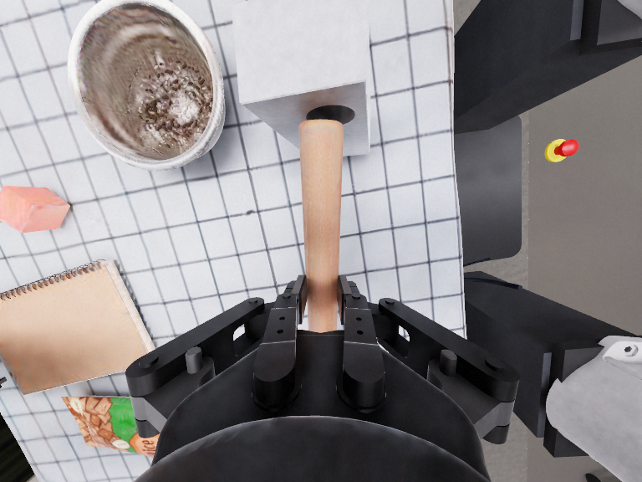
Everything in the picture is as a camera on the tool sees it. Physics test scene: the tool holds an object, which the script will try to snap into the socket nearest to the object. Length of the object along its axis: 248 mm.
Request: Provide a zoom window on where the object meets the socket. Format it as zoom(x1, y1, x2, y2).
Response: zoom(170, 70, 390, 290)
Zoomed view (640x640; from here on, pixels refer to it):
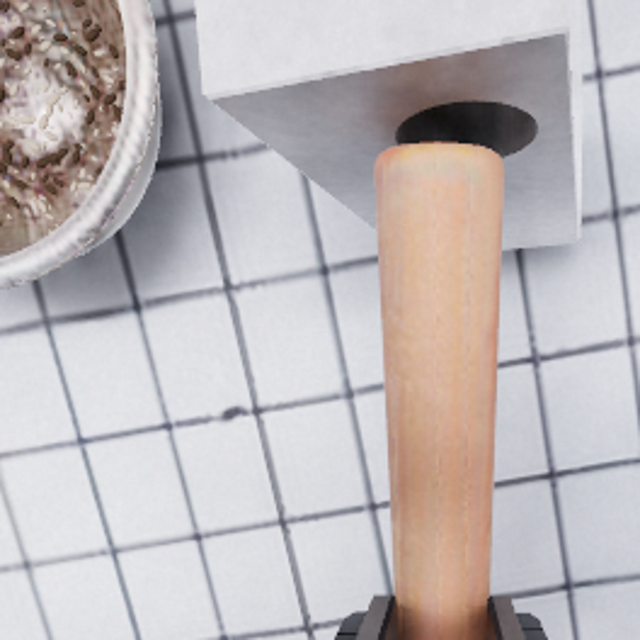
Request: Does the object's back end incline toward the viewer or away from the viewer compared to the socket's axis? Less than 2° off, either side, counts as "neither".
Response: away
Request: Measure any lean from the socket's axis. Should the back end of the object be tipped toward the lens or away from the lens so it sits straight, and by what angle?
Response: Toward the lens, 13°
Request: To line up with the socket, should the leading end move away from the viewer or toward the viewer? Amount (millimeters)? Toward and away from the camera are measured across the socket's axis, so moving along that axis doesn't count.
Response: away, 5.0 mm
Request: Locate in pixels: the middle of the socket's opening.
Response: (465, 136)
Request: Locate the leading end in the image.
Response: (438, 150)
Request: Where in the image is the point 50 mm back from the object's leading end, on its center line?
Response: (439, 391)
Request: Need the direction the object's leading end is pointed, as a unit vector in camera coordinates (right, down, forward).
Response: [-0.01, -0.92, -0.39]
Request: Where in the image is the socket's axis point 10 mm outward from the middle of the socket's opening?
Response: (466, 187)
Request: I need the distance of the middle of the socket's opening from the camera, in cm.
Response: 14.0 cm
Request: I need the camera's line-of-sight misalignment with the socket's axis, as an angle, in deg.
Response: 67°
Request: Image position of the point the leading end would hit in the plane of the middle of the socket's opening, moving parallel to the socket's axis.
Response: (437, 126)
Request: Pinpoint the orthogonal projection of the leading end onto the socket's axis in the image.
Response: (466, 159)
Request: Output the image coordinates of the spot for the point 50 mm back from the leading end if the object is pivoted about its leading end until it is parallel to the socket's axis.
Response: (442, 396)
